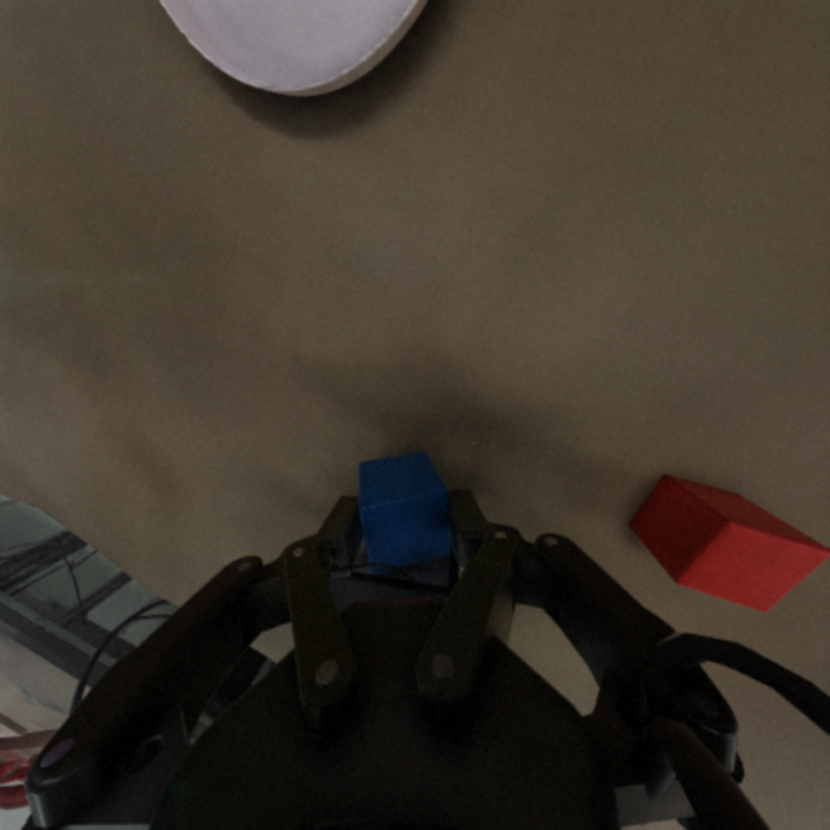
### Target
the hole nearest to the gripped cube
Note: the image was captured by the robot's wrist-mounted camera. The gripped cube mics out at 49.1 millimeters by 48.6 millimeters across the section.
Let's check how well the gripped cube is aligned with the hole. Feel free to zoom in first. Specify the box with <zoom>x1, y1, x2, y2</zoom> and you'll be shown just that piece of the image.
<zoom>290, 430, 490, 630</zoom>
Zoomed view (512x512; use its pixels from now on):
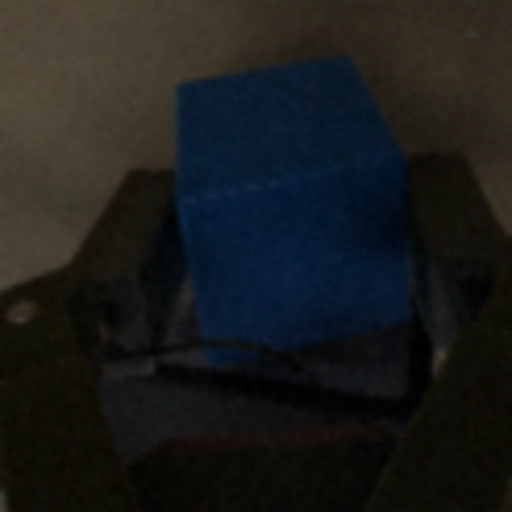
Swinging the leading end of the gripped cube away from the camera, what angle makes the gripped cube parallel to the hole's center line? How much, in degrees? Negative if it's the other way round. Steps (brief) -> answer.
If it were straight, the gripped cube would be seen about 46° from end-on
It's seen about 44° from end-on
Its back end leans 46 - 44 = 2° closer to the camera, so its leading end points farther from the camera
So: -2
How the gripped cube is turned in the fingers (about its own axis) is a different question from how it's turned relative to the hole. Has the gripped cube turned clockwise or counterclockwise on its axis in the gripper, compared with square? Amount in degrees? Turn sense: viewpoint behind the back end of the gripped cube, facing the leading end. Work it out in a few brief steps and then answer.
Across its leading end, its midline runs from (203, 289) to (382, 249)
Square in the fingers, that would run from (204, 275) to (385, 261)
So it's rolled about 10° counterclockwise
So: 10 degrees counterclockwise
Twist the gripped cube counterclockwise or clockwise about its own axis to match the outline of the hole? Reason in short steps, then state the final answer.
Across its leading end, its midline runs from (203, 289) to (382, 249)
Matched to the hole, that would run from (209, 259) to (385, 278)
So it's rolled about 23° counterclockwise
So: clockwise
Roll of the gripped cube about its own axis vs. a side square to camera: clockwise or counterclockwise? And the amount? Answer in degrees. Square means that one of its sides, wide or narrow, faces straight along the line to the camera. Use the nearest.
5 degrees counterclockwise
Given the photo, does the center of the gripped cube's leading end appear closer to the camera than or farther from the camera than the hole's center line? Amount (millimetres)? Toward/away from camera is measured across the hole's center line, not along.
2.0 mm closer
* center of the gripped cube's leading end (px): (295, 268)
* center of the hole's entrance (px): (297, 272)
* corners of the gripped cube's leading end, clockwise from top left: (200, 224), (358, 191), (412, 323), (207, 374)
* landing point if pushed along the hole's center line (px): (295, 278)
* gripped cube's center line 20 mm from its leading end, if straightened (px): (290, 207)
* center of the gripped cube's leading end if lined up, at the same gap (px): (296, 262)
